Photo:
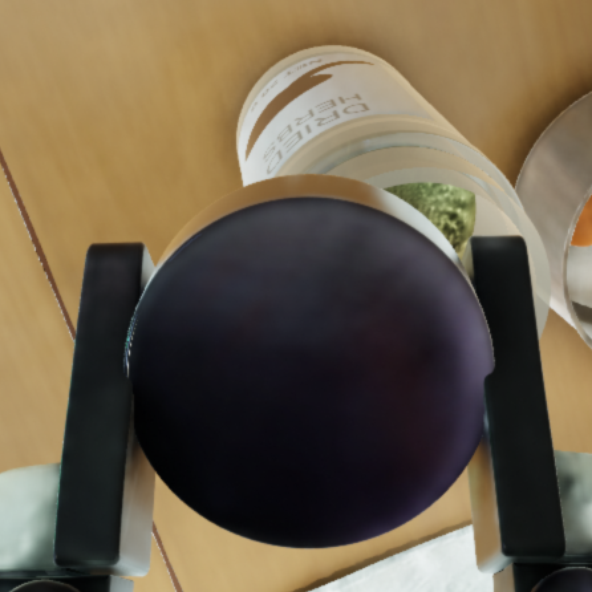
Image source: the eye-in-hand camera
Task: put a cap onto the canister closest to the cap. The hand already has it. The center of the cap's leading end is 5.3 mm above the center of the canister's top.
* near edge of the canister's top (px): x=370, y=176
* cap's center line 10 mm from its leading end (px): x=309, y=372
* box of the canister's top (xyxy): [278, 169, 549, 425]
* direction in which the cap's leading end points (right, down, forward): [0.00, -0.15, 0.99]

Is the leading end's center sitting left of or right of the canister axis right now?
left
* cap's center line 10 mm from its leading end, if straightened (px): x=319, y=378
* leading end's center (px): x=310, y=338
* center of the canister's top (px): x=416, y=301

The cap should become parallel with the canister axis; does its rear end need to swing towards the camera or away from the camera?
away
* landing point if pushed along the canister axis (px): x=305, y=320
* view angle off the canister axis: 28 deg
